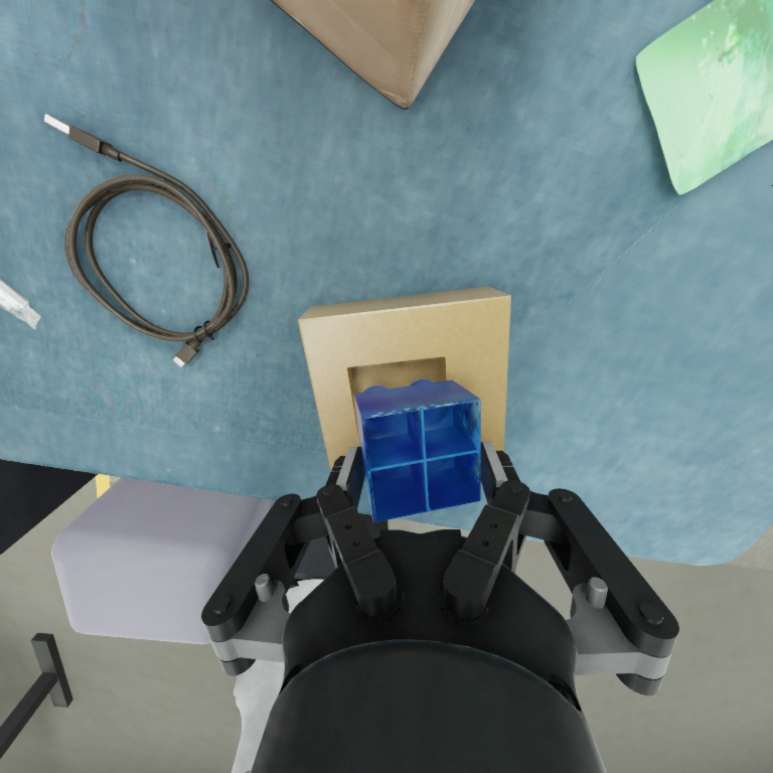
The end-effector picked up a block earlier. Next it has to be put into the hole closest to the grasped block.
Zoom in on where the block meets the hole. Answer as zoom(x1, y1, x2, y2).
zoom(310, 320, 500, 510)
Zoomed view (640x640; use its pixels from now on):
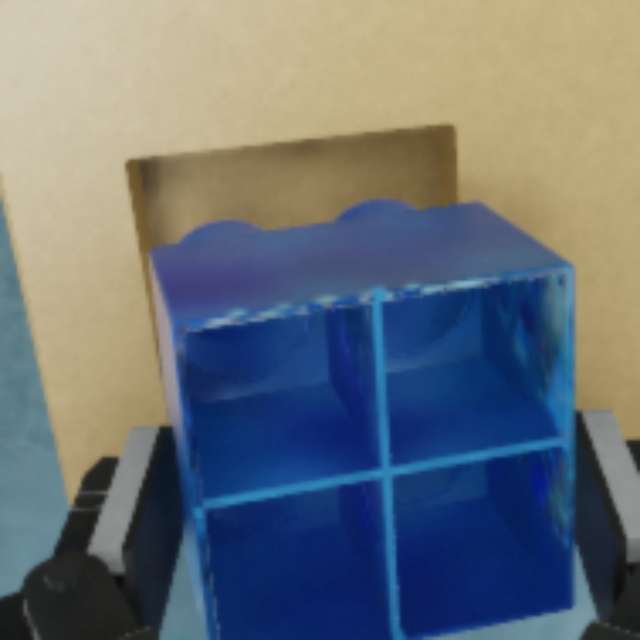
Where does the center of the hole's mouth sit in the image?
(304, 289)
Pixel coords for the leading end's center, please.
(306, 339)
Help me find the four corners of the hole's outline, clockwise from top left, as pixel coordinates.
(123, 159), (455, 122), (465, 406), (170, 437)
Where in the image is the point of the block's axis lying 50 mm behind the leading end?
(373, 451)
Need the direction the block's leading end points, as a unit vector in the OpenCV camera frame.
[-0.18, -0.28, 0.94]
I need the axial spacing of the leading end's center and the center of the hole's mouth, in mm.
6.7 mm
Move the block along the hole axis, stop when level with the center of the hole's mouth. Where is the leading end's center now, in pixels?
(303, 323)
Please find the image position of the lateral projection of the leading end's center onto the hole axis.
(306, 304)
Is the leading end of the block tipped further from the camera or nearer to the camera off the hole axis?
Further
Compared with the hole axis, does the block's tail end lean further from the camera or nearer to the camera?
Nearer
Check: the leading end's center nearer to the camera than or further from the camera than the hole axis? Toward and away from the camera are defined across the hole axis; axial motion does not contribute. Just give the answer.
Further
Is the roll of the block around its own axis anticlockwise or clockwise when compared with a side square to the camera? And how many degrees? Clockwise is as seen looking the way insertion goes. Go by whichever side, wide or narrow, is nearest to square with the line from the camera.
Clockwise, 24°
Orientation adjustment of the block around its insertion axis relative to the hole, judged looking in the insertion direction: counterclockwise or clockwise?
counterclockwise
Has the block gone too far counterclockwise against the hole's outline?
No
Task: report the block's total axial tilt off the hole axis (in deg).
12°
